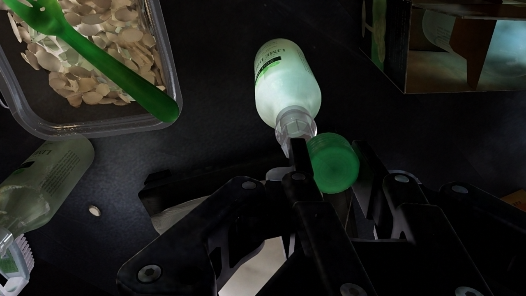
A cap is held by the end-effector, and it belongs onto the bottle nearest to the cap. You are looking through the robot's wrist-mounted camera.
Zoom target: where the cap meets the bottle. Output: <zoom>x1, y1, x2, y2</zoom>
<zoom>250, 100, 400, 250</zoom>
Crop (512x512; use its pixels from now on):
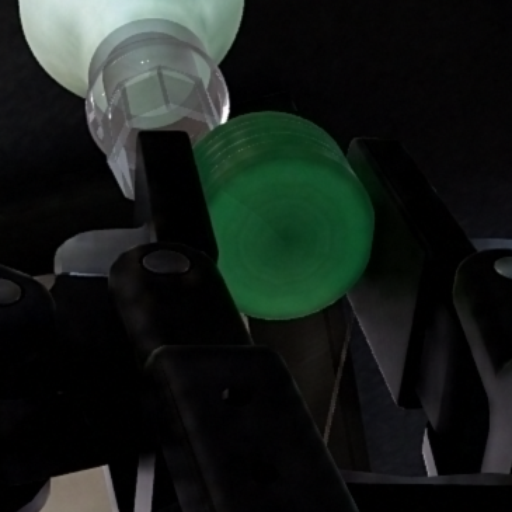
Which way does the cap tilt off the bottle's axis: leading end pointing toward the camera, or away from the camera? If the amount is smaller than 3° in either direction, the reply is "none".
away
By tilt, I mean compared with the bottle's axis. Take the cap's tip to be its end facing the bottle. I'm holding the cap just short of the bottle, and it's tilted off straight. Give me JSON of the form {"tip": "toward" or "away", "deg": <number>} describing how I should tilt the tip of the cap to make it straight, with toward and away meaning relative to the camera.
{"tip": "toward", "deg": 10}
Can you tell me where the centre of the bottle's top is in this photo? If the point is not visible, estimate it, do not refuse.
[169, 158]
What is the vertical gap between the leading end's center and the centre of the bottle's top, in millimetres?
20.4 mm
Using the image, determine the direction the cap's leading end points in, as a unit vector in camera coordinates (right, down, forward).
[0.00, -0.35, 0.93]
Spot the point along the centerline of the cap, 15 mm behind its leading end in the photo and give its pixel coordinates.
[280, 231]
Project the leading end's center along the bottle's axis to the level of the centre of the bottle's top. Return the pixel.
[236, 123]
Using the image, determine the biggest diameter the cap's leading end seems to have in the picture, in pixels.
172 px
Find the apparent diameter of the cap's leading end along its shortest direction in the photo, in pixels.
155 px
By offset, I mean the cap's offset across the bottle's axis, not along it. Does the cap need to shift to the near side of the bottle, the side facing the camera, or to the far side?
far
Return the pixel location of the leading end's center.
[260, 189]
